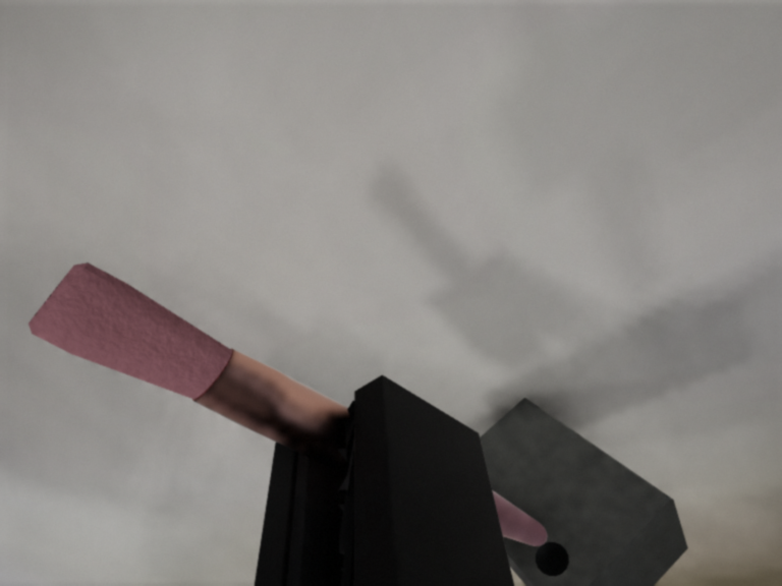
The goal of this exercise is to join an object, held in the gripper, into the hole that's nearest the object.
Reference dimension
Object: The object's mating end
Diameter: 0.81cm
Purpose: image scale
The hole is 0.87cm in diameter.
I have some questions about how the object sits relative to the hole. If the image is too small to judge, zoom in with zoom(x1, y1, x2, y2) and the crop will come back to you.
zoom(500, 436, 650, 586)
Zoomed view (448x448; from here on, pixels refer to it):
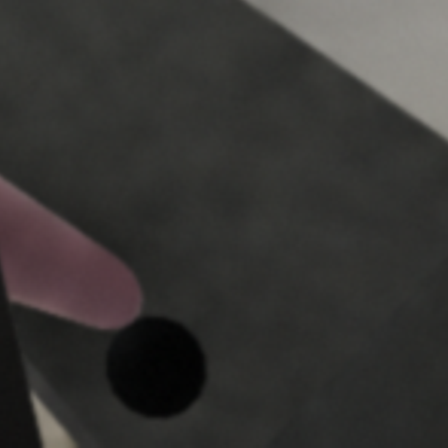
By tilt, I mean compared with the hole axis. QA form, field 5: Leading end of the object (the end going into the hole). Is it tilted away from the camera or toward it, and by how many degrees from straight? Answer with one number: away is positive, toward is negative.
5°
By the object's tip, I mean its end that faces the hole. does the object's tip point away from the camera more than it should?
yes
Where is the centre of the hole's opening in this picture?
(155, 366)
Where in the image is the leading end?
(122, 300)
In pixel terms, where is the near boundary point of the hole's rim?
(182, 412)
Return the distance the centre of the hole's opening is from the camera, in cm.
15.2 cm
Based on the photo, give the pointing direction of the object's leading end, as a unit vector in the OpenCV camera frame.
[0.67, 0.52, 0.53]
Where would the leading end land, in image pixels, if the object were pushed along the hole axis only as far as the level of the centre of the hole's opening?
(159, 363)
